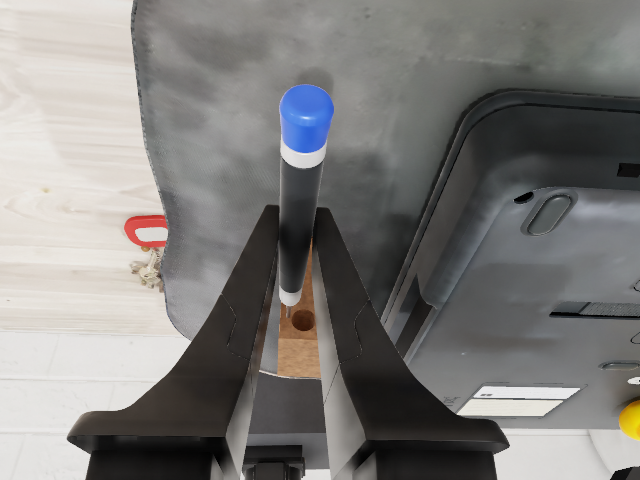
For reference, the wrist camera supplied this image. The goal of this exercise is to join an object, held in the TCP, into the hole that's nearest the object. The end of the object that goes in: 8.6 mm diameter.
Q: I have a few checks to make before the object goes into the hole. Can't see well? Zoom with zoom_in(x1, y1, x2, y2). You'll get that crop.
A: zoom_in(210, 240, 320, 350)
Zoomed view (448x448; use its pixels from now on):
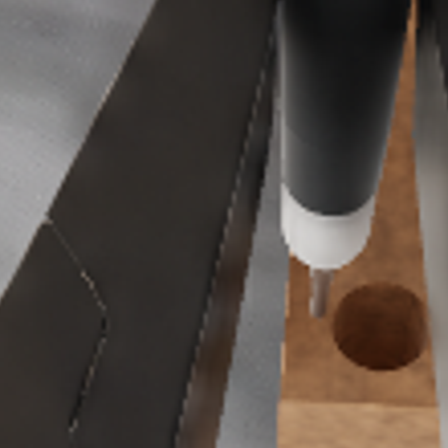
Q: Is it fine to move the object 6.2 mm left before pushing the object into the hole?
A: No. That move goes the wrong way. Tilt the object's tail end 4° away from the camera, pivoting on its leading end. Shift the object 6.2 mm right. Then guide it straight in.
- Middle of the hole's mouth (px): (381, 326)
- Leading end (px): (318, 319)
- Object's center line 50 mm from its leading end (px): (342, 49)
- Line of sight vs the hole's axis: 28°
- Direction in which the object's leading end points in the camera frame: [-0.09, 0.54, 0.83]
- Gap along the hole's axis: 1.1 mm
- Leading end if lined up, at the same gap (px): (382, 320)
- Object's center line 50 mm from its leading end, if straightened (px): (336, 13)
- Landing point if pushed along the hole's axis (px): (317, 324)
